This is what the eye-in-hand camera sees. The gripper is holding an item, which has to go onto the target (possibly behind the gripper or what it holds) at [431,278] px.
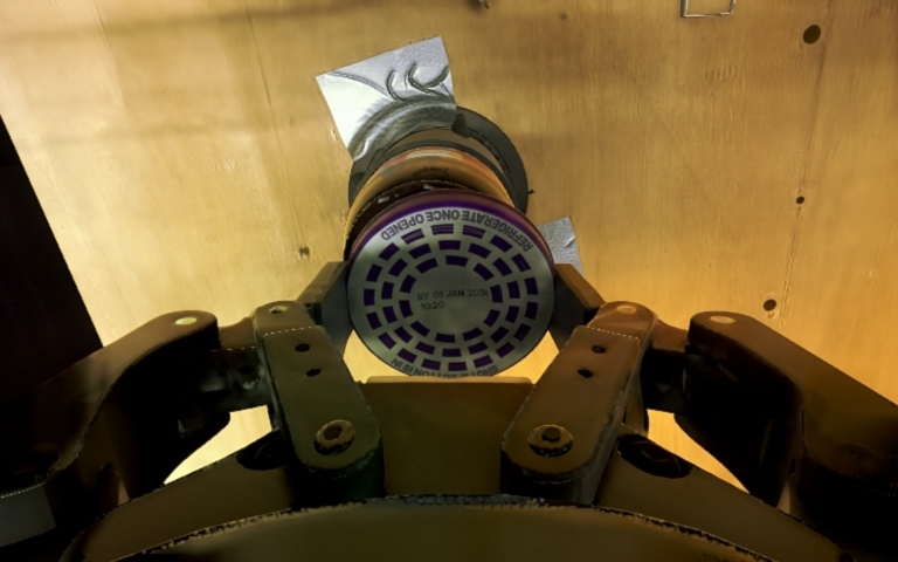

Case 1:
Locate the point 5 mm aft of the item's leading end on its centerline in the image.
(450, 296)
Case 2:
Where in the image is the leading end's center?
(450, 288)
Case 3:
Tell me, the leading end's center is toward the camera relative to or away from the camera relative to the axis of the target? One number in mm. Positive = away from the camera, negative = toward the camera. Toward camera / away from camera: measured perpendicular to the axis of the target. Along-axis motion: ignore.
0.6
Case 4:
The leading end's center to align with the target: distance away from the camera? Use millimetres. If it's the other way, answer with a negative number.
-0.6
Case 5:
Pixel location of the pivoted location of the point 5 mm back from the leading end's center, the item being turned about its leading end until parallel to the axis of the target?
(451, 294)
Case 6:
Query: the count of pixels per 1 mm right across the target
3.0
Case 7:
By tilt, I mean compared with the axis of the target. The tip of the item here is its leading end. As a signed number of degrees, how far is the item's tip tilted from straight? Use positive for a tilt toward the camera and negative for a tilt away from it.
+9°
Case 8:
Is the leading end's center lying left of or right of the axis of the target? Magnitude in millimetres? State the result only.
6.5 mm right
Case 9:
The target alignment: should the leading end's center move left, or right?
Left
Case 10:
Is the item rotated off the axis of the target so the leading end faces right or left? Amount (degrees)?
1 degree right
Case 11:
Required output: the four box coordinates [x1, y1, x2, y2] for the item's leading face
[346, 188, 555, 367]
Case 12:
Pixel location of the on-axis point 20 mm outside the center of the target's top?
(429, 302)
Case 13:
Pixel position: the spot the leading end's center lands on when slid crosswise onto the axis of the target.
(430, 286)
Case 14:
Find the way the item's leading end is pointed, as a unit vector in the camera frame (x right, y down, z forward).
[0.01, -0.51, 0.86]
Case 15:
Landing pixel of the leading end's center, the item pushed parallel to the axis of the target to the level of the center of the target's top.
(450, 280)
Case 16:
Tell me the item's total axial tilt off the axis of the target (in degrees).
9
